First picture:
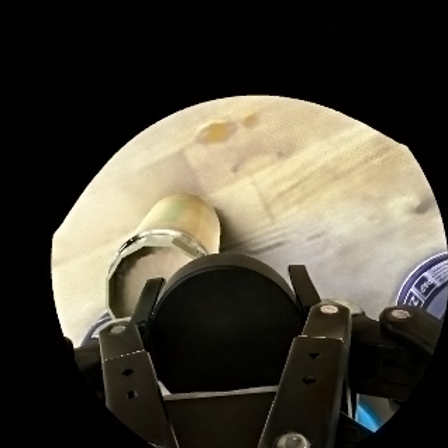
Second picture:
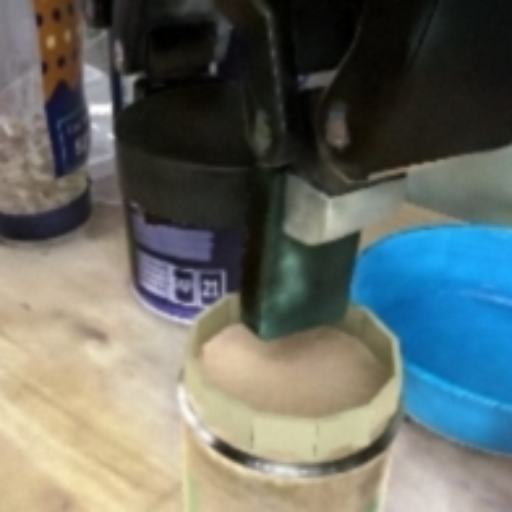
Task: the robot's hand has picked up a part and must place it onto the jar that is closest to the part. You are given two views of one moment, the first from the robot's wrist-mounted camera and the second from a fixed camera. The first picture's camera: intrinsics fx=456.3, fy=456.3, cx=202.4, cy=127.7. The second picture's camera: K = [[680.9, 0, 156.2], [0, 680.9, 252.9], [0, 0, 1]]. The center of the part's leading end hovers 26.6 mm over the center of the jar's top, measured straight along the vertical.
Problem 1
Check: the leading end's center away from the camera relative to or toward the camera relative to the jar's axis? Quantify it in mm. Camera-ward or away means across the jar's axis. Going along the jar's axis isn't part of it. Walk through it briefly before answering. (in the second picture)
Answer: The second picture: leading end at (230, 174), jar at (291, 345)
The first picture: leading end at (227, 323), jar at (157, 295)
Let g be the gap along the axis, d the offset away from the second picture's camera, and s the offset to the right in the second picture
s ≈ -14.7 mm
In the second picture it looks 35.5 mm out along the axis: 0.77 g + 0.63 d + 0.04 s = 35.5
In the first picture it looks 25.8 mm across the axis (right is positive): 1.0 d - 0.09 s = 25.8
Solving: g = 26.8 mm, d = 24.5 mm
Final answer: away, 24.5 mm

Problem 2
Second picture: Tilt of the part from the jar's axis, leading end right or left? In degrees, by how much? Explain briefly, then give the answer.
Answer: Leading end at (230, 174)
10 mm back along its center line: (231, 131)
If it were straight, that would be at (231, 131)
The difference has a component of 0.4 px right
At about 4.75 px/mm, that's 0.4 / 4.75 = 0.1 mm
Its tail end leans asin(0.1 / 10) = 1° that way, so its leading end points left
Final answer: left, 1°

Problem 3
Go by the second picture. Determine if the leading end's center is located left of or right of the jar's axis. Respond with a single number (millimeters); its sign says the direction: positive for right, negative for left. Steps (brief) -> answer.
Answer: Leading end at (230, 174), jar at (291, 345)
Gap along the axis ≈ 26.6 mm
Pushed straight on, it lands at (227, 275)
Its miss has a component of 66.8 px left
Scale that way ≈ 4.53 px/mm
Offset = 66.8 / 4.53 = 14.7 mm
Final answer: -14.7

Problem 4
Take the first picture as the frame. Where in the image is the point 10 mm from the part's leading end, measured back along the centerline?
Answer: (226, 339)

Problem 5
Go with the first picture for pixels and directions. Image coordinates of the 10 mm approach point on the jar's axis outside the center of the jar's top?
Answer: (153, 305)

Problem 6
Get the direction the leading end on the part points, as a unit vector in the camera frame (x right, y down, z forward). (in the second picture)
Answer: [0.03, 0.85, 0.53]

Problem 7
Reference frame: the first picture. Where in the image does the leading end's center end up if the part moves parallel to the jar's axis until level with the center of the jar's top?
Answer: (228, 291)

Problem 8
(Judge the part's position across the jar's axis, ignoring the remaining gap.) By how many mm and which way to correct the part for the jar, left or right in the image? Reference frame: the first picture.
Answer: 27.5 mm left

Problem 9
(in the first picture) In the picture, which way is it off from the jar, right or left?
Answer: right

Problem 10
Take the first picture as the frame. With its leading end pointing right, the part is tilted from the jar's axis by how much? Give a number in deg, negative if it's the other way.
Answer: 0

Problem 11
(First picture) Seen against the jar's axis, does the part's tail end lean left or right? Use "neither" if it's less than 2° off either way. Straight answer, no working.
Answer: neither
